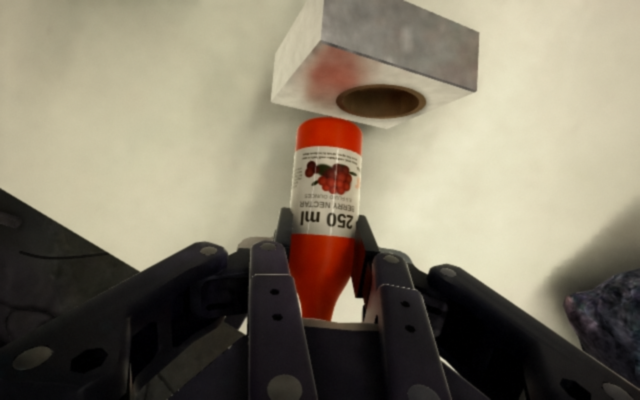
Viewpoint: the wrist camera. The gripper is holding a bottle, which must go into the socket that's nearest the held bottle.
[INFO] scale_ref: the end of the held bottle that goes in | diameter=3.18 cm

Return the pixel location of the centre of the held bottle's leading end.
[330, 128]
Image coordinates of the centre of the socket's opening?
[379, 103]
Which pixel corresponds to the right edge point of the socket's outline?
[418, 105]
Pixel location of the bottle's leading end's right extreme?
[360, 129]
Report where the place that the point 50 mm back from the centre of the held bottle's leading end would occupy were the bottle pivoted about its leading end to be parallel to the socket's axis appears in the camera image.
[321, 230]
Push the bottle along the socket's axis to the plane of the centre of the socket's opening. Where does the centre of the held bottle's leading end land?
[331, 111]
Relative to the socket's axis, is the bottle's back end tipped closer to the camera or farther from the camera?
closer
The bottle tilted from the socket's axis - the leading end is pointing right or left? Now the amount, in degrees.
left, 1.0°
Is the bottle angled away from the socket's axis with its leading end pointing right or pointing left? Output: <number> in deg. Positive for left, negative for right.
1.0
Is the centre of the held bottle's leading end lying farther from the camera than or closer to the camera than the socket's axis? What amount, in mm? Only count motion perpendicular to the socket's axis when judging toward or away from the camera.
farther, 12.9 mm
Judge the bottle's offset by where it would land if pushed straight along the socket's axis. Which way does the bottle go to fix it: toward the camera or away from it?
Toward the camera, 12.9 mm.
